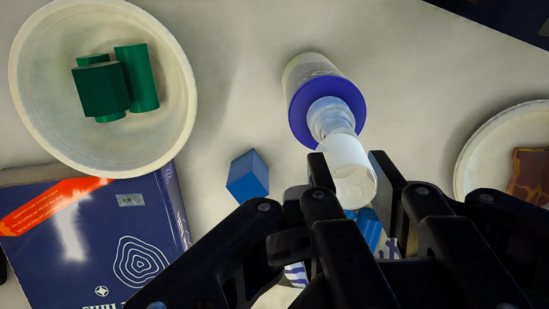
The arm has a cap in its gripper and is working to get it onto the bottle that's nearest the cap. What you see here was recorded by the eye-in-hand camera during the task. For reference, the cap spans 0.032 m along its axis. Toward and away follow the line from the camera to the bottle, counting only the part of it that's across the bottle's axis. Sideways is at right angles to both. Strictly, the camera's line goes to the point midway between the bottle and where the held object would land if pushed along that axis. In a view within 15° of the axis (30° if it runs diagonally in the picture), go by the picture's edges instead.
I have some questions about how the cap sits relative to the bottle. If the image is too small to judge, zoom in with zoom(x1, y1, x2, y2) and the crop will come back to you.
zoom(270, 110, 370, 210)
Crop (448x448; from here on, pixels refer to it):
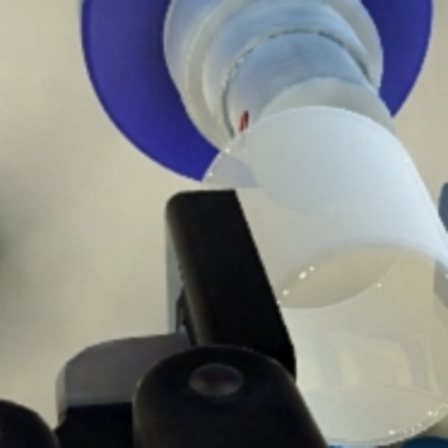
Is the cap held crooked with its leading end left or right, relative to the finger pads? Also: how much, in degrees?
0°
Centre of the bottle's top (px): [322, 148]
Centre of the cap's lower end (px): [308, 213]
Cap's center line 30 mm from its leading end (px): [366, 341]
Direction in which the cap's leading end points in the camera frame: [-0.02, -0.39, 0.92]
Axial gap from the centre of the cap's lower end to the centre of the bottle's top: 16.1 mm
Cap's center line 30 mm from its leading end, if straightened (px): [363, 337]
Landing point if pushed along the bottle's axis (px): [285, 160]
